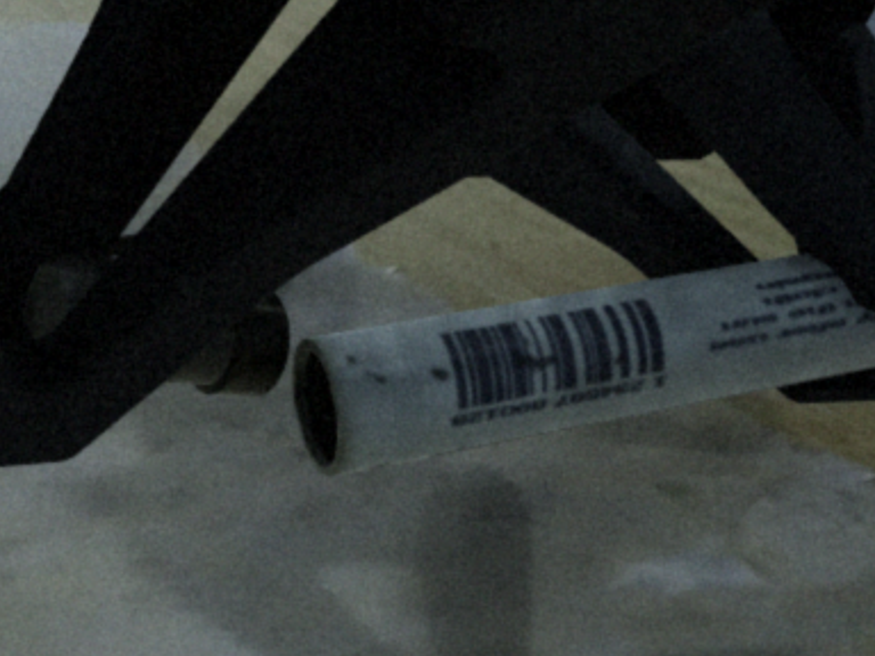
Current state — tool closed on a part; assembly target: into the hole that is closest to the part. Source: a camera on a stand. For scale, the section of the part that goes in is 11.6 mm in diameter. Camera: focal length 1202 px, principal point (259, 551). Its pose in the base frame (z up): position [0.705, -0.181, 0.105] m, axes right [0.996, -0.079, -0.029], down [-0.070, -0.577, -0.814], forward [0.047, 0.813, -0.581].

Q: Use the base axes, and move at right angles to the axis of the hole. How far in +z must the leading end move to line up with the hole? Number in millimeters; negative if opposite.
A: -4
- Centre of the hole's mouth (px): (315, 408)
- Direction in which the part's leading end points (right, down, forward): [0.84, -0.02, 0.55]
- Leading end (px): (261, 343)
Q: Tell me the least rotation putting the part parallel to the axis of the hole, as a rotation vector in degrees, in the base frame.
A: [5, -19, -10]
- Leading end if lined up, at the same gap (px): (289, 413)
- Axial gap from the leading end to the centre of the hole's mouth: 3 mm
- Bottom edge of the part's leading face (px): (261, 397)
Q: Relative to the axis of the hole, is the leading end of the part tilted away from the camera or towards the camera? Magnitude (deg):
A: Away, 18°
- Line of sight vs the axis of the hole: 72°
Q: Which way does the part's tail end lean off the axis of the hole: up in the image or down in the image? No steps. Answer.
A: Up
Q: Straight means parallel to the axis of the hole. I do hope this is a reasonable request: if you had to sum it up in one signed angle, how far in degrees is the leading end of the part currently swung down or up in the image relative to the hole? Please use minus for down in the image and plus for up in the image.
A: -12°
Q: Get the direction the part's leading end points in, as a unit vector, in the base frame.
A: [0.86, 0.39, -0.33]
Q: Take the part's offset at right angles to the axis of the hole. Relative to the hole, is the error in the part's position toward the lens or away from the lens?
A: Away from the lens
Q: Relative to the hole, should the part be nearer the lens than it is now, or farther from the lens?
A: Nearer
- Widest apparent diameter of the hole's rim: 117 px
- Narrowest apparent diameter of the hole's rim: 36 px
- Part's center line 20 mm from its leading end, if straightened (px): (76, 374)
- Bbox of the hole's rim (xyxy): [295, 350, 336, 466]
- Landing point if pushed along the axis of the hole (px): (285, 339)
